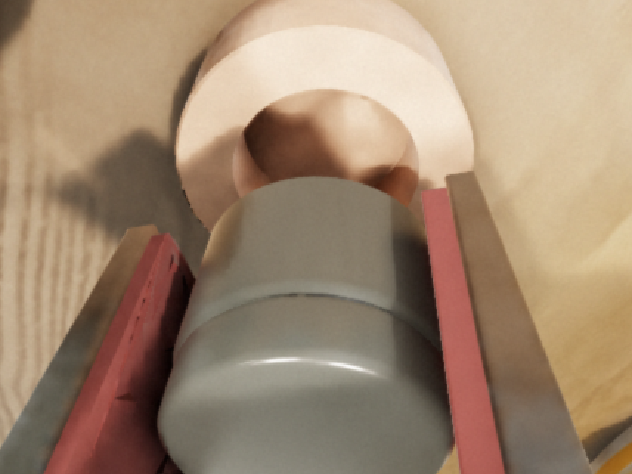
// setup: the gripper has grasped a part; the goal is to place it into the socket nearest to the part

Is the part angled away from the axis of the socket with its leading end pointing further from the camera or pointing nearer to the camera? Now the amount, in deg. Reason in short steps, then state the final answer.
Leading end at x=321, y=271
20 mm back along its center line: x=311, y=396
If it were straight, that would be at x=321, y=396
The difference has a component of 0.4 px nearer to the camera
At about 5.36 px/mm, that's 0.4 / 5.36 = 0.1 mm
Its rear end leans asin(0.1 / 20) = 0° that way
Answer: 0°
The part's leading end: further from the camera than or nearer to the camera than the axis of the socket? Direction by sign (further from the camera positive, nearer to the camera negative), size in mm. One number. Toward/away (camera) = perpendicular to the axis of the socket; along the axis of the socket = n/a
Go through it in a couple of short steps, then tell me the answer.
Leading end at x=321, y=271, socket at x=327, y=175
Gap along the axis ≈ 29.7 mm
Pushed straight in, it lands at x=322, y=157
Its miss has a component of 18.3 px nearer to the camera
Scale that way ≈ 4.73 px/mm
Offset = 18.3 / 4.73 = 3.9 mm
Answer: -3.9
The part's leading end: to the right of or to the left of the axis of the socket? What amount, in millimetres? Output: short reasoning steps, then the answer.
Leading end at x=321, y=271, socket at x=327, y=175
Gap along the axis ≈ 29.7 mm
Pushed straight in, it lands at x=322, y=157
Its miss has a component of 4.7 px to the left
Scale that way ≈ 5.58 px/mm
Offset = 4.7 / 5.58 = 0.8 mm
Answer: Left, 0.8 mm
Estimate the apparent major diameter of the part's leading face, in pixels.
229 px
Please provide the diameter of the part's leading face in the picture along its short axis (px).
168 px
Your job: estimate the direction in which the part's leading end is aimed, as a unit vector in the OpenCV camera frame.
[0.00, -0.64, 0.77]
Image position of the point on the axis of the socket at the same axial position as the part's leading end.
x=328, y=291
